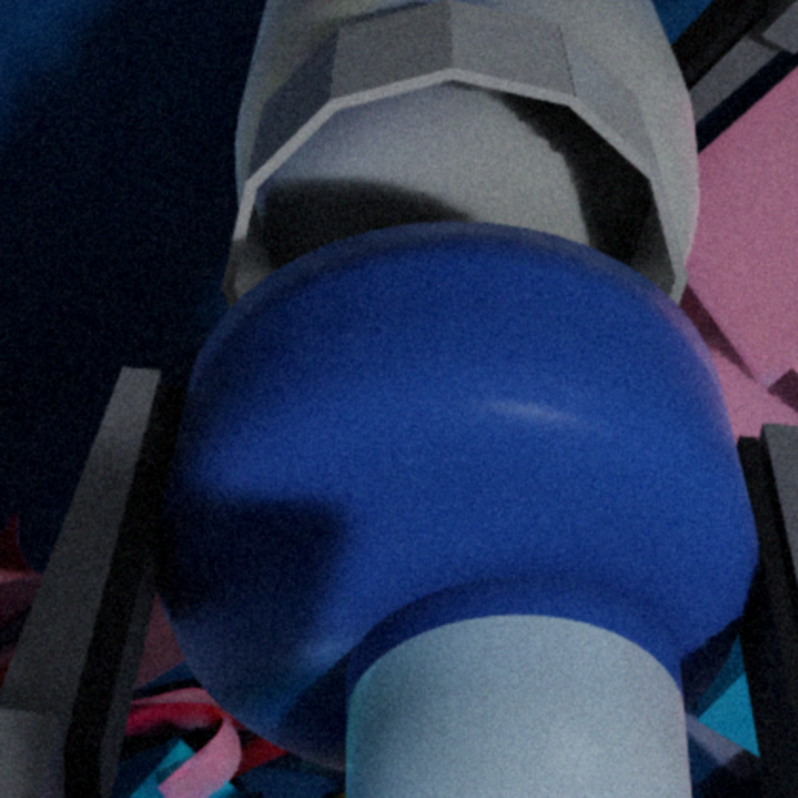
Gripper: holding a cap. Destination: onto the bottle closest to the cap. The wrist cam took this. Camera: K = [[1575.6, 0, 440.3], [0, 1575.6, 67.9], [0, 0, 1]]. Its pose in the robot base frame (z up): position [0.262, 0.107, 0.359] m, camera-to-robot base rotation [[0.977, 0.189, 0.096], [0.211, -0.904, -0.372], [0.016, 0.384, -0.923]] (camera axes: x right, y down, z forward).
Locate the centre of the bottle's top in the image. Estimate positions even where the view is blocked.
(455, 284)

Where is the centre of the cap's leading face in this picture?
(454, 431)

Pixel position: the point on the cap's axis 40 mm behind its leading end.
(457, 758)

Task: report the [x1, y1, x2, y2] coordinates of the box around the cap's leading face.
[184, 221, 724, 606]

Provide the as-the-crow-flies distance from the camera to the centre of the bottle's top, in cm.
18.6 cm

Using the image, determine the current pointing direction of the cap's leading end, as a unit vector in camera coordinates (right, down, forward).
[0.00, -0.54, 0.84]

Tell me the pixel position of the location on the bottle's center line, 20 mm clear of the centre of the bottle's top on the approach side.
(460, 381)

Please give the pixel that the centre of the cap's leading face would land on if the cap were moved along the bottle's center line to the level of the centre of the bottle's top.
(451, 366)

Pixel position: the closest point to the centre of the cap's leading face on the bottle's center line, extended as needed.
(458, 345)

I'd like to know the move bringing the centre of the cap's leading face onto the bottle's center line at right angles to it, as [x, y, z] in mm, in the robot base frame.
[-2.0, 11.1, 0.0]

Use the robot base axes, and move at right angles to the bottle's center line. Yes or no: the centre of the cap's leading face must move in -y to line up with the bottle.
No

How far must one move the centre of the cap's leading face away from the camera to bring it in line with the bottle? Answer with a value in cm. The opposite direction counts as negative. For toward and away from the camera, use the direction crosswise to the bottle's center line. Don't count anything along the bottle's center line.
-1.13

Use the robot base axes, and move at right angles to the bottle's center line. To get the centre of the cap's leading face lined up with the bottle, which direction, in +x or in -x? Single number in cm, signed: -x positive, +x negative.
0.20

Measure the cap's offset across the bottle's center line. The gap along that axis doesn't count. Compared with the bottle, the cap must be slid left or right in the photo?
Right

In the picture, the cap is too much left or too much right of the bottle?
Too much left

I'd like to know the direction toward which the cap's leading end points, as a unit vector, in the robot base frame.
[-0.02, 0.18, -0.98]

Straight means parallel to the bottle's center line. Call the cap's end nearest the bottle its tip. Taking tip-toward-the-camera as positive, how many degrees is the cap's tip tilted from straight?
10 degrees

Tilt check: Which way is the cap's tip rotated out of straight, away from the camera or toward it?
The tip is rotated 10° toward the camera.

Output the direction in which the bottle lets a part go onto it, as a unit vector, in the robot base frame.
[0.00, 0.00, -1.00]
